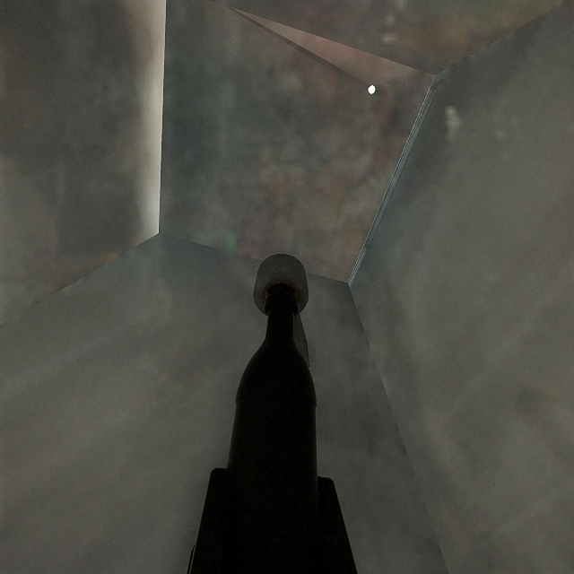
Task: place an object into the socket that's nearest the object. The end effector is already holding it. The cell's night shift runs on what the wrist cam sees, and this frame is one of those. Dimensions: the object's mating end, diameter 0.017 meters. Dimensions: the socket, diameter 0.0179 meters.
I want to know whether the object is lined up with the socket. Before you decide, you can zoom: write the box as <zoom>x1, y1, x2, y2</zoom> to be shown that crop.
<zoom>150, 180, 400, 430</zoom>
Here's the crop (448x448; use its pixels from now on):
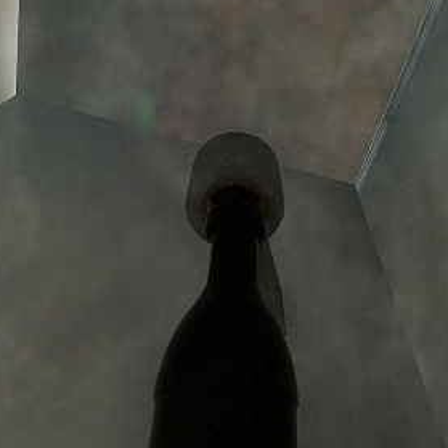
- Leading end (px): (236, 217)
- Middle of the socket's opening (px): (235, 209)
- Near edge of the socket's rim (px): (235, 184)
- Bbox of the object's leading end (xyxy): [206, 199, 266, 233]
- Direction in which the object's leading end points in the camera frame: [0.03, -0.78, 0.62]
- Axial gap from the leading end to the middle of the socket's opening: 16 mm
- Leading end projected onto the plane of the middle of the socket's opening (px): (236, 191)
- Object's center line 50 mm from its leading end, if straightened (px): (234, 353)
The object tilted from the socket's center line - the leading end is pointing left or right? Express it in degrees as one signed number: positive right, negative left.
2
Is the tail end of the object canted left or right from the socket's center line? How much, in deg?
Left, 2 degrees
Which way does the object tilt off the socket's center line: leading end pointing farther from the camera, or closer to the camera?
Closer
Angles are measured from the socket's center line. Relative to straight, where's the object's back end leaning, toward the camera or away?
It's leaning away from the camera.
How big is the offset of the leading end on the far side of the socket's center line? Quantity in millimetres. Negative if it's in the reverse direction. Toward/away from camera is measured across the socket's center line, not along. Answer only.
-6
